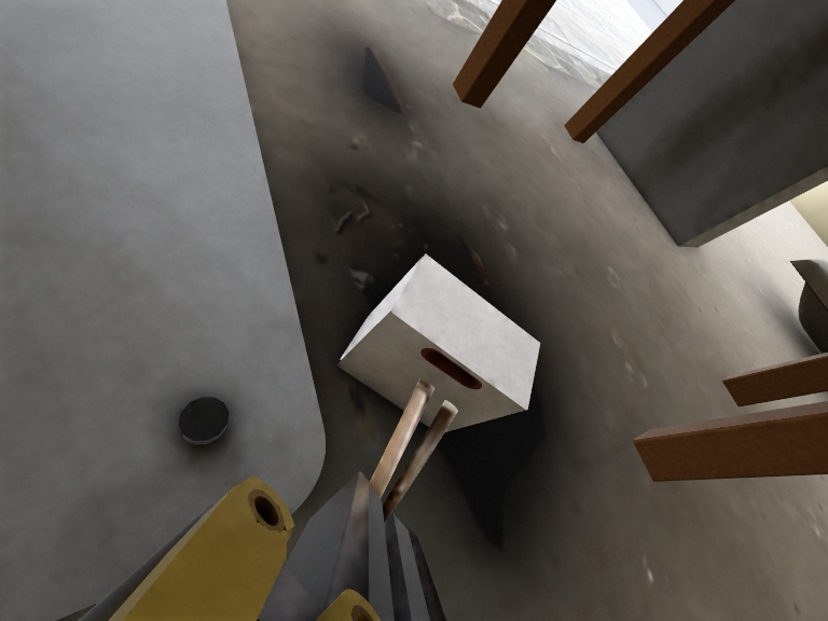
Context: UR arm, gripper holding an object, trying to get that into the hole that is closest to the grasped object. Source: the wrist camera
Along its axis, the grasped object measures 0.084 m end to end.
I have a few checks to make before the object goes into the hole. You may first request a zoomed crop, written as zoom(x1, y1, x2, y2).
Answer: zoom(330, 280, 570, 520)
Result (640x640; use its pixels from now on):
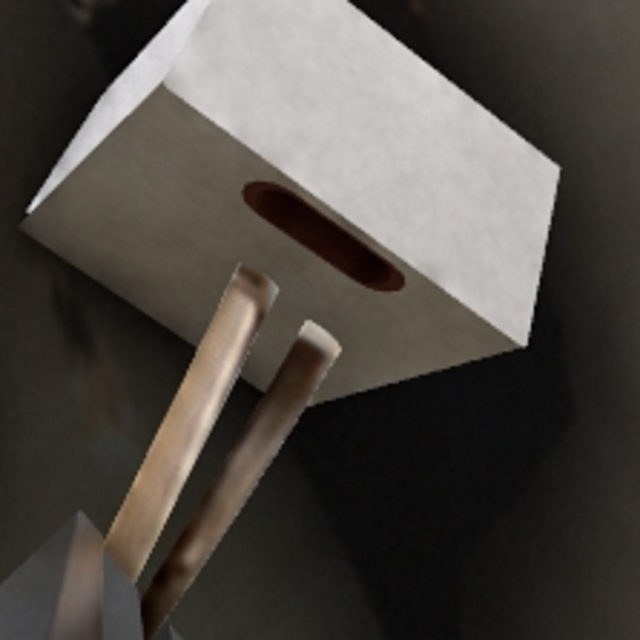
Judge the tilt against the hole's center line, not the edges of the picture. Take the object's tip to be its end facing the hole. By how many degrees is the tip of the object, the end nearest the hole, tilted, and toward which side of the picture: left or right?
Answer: 7° to the right
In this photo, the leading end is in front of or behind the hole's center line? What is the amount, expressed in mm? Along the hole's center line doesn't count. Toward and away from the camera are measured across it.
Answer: 2 mm behind
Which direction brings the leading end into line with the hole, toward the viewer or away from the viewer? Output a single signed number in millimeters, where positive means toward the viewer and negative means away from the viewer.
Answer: 2
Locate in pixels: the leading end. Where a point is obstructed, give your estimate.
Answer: [292, 302]
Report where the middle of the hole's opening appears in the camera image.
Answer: [323, 238]
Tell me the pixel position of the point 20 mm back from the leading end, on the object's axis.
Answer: [234, 409]
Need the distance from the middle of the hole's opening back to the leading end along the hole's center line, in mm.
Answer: 12
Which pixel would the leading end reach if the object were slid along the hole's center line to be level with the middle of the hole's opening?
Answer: [315, 241]
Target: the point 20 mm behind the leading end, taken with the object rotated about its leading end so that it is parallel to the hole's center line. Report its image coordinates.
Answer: [248, 415]
